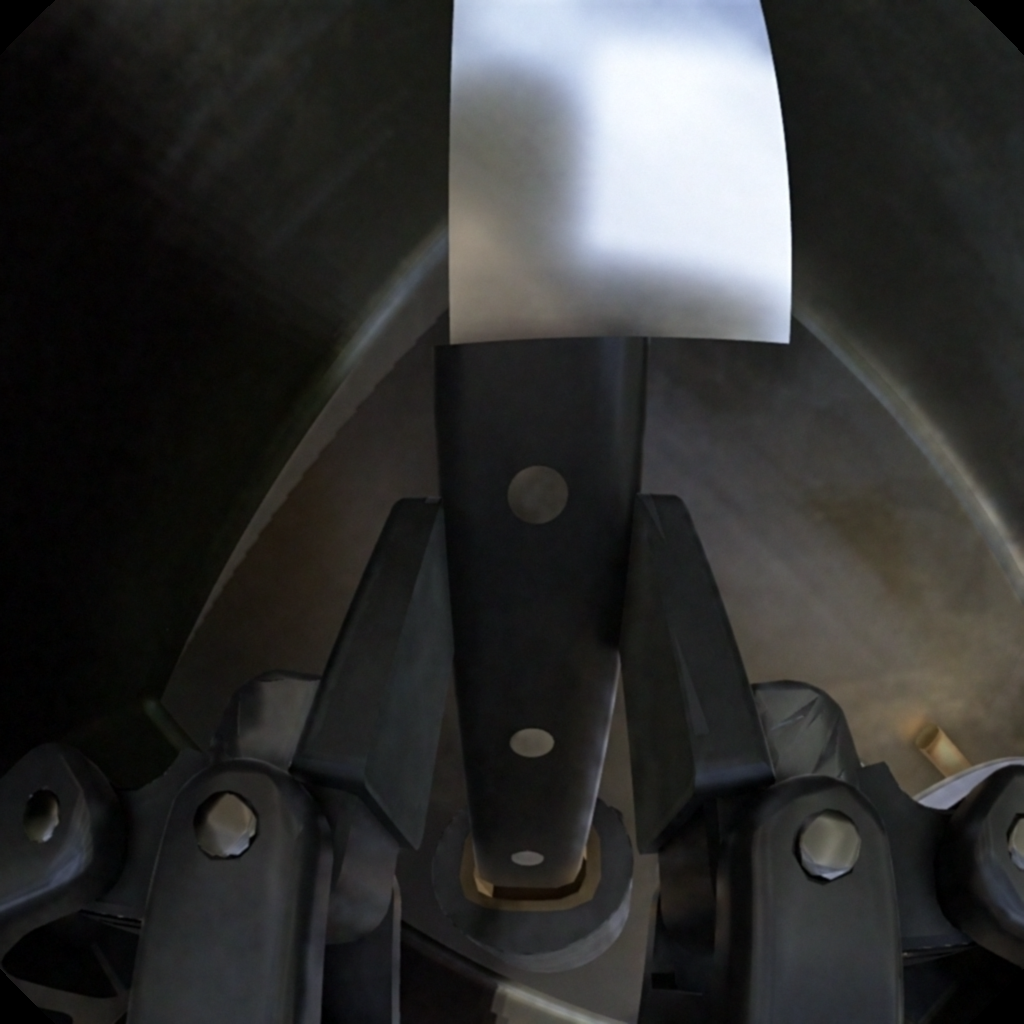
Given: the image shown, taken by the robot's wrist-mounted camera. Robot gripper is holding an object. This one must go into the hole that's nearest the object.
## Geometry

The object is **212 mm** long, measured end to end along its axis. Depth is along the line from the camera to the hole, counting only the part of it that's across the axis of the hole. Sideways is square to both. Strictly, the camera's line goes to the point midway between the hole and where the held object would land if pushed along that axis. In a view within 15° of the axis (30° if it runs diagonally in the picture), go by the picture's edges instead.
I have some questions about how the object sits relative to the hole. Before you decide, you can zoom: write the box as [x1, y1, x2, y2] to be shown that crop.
[320, 590, 680, 950]
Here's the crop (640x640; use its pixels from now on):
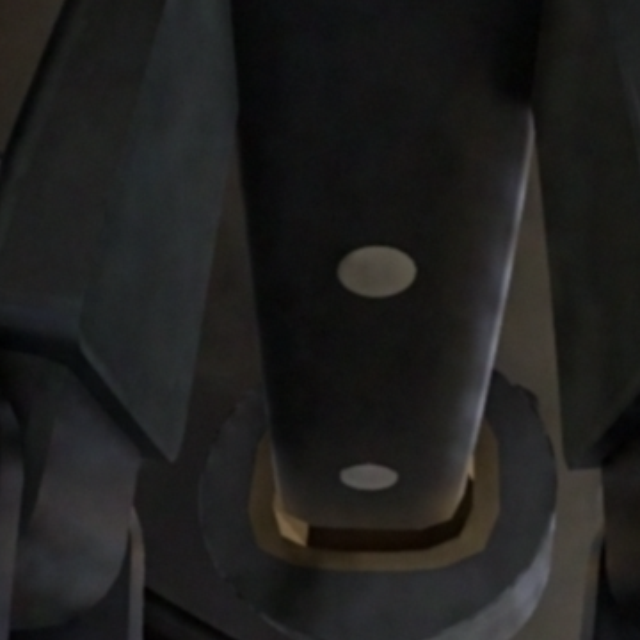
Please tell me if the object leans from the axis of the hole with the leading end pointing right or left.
left
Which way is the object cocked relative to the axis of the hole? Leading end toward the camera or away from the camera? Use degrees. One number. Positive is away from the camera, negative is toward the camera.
-3
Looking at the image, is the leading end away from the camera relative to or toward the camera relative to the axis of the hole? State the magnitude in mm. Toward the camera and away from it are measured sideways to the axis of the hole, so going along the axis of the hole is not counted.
away, 0.2 mm
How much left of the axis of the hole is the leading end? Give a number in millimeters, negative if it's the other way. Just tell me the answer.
-0.4
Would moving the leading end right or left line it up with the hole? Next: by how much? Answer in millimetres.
left, 0.4 mm
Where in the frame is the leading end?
(370, 470)
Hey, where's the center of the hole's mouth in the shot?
(373, 481)
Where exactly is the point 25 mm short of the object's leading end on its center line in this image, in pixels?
(372, 381)
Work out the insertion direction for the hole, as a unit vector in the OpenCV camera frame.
[0.17, 0.87, 0.45]
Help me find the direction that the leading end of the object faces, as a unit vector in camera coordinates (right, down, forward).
[0.02, 0.93, 0.35]
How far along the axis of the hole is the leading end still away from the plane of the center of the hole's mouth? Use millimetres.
4.2 mm
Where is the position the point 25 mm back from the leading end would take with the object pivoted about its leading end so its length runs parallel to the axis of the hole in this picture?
(340, 402)
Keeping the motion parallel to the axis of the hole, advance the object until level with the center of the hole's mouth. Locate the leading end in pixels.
(375, 479)
